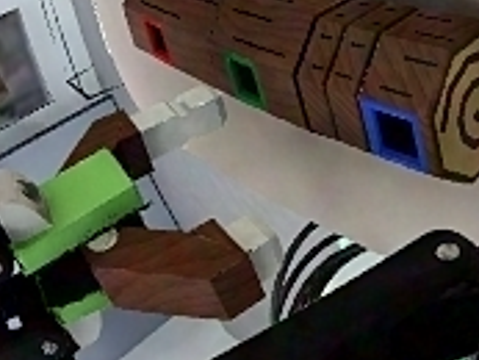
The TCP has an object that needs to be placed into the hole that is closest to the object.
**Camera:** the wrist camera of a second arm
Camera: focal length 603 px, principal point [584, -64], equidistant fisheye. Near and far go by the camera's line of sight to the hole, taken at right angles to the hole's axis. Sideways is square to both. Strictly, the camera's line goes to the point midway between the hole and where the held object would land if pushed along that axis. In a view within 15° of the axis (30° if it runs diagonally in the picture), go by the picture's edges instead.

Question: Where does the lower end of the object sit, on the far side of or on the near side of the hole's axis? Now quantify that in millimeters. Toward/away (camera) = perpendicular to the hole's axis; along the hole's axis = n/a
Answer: Can't tell exactly from this view: probably between 1.0 mm to the far side and 11.0 mm to the far side. I'd look again from closer, or from another side.
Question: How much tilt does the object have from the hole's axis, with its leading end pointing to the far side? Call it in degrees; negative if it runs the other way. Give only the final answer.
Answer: -6
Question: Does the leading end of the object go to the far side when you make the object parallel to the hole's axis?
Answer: Yes
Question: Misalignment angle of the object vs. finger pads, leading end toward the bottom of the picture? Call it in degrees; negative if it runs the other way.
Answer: 1
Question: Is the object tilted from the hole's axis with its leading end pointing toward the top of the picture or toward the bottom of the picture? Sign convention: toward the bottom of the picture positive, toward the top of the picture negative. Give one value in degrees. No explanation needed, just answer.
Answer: 6
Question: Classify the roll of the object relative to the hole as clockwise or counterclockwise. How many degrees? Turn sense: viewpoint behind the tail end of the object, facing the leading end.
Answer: Unclear from this view: probably between 29° clockwise and 9° counterclockwise. A closer look or another angle would help.
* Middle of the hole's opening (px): [244, 81]
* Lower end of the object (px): [219, 102]
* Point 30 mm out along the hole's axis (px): [179, 120]
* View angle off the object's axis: 73°
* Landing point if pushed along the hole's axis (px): [241, 89]
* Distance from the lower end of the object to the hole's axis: 6.4 mm
